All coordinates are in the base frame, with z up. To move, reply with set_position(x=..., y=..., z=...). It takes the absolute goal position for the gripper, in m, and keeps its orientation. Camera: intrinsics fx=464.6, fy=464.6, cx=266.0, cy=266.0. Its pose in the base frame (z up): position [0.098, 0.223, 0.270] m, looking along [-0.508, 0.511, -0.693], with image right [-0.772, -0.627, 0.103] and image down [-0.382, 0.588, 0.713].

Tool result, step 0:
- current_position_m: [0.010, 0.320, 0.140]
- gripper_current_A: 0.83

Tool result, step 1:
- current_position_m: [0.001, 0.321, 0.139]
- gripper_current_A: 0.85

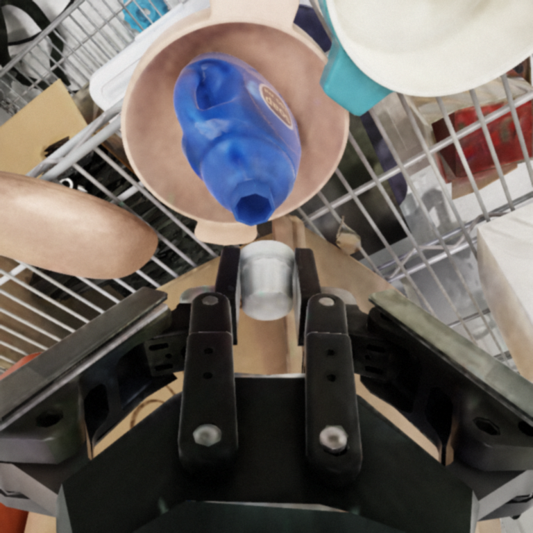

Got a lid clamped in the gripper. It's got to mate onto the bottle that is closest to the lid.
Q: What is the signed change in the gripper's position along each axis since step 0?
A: [-0.009, 0.001, -0.001]
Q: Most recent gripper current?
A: 0.85 A
